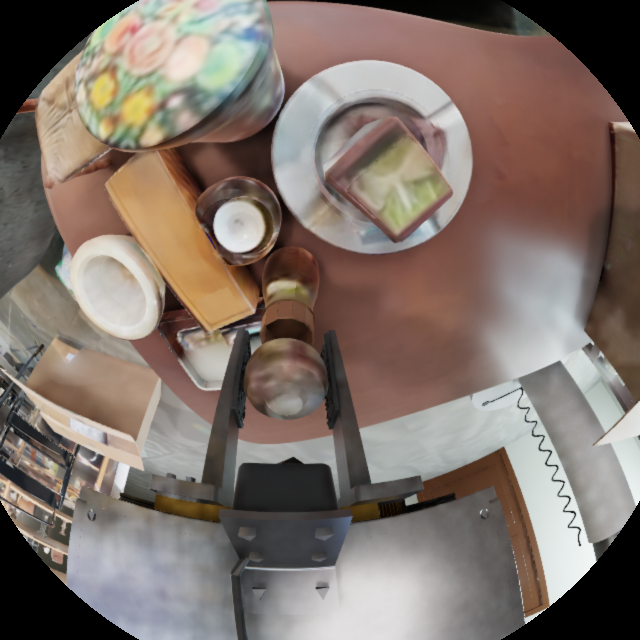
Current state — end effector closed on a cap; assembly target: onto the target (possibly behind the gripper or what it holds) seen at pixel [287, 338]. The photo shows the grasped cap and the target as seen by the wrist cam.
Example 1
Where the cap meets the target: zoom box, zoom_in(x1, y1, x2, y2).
zoom_in(190, 230, 390, 430)
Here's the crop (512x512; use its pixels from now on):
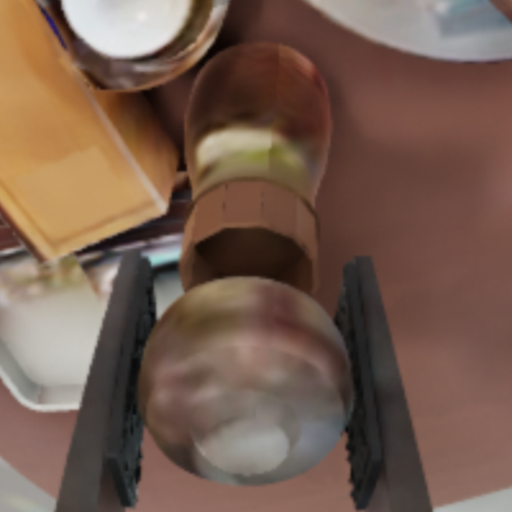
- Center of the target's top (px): (249, 277)
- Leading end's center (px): (245, 357)
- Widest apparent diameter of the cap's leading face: 193 px
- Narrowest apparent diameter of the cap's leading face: 150 px
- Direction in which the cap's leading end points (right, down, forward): [-0.10, -0.46, 0.88]
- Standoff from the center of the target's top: 33.5 mm
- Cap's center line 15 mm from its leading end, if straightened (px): (243, 415)
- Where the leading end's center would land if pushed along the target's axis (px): (250, 254)

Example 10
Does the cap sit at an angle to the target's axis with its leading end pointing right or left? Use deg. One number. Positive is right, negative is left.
-1

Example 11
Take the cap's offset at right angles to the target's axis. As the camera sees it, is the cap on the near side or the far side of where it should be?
the near side

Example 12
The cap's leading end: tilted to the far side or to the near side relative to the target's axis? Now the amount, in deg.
11° to the far side
